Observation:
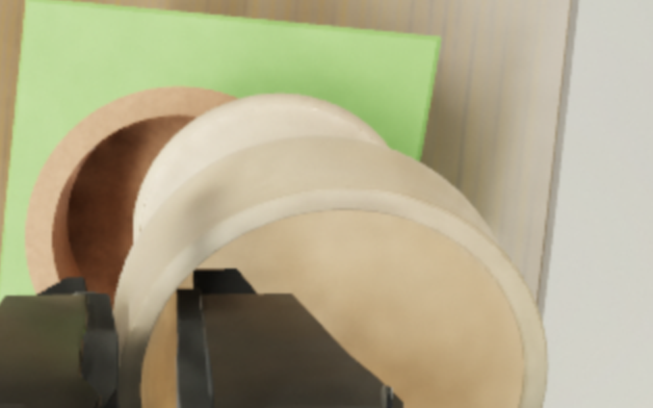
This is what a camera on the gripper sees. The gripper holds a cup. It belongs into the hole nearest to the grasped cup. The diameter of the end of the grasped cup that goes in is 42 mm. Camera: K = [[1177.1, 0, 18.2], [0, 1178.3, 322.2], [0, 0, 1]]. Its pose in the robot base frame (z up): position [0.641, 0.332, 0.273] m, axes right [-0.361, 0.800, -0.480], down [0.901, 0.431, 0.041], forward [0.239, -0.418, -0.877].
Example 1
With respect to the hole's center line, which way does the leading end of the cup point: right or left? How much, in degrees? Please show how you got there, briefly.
Leading end at [269, 227]
20 mm back along its center line: [286, 274]
If it were straight, that would be at [279, 245]
The difference has a component of 8.0 px right
At about 7.38 px/mm, that's 8.0 / 7.38 = 1.1 mm
Its back end leans asin(1.1 / 20) = 3° that way, so its leading end points left
Final answer: Left, 3 deg

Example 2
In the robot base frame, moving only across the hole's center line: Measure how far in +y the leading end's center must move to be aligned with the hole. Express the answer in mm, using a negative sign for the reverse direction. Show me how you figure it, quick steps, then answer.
Move right ≈ -14.6 mm, along [-0.36, 0.86, -0.36]
Move down in the image ≈ 5.1 mm, along [0.93, 0.34, -0.14]
y: -14.6 × 0.86 + 5.1 × 0.34 = -10.8 mm
Final answer: -10.8

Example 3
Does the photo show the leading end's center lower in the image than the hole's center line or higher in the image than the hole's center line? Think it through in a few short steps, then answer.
Leading end at [269, 227], hole at [174, 240]
Gap along the axis ≈ 21.0 mm
Pushed straight in, it lands at [260, 212]
Its miss has a component of 29.5 px up in the image
Scale that way ≈ 5.77 px/mm
Offset = 29.5 / 5.77 = 5.1 mm
Final answer: Higher

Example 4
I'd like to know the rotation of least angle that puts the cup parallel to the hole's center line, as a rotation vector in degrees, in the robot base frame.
[7, -9, 4]

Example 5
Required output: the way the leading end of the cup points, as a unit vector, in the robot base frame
[-0.17, -0.49, -0.86]

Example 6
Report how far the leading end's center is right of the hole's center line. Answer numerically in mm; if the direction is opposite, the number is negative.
14.6

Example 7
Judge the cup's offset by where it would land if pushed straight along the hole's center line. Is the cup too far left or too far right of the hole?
right

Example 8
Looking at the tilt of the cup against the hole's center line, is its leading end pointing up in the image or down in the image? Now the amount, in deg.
Up, 12 deg

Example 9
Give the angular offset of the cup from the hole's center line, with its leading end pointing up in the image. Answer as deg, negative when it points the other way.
12

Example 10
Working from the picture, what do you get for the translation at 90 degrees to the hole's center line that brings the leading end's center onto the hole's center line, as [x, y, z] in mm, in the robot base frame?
[10.1, -10.8, 4.5]

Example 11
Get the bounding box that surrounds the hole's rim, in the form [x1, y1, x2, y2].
[52, 115, 299, 360]

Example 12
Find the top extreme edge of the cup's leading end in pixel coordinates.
[279, 92]

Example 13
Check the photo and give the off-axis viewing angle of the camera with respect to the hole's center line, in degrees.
8 deg

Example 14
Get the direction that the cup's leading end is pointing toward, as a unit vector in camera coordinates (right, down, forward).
[0.08, -0.40, 0.91]
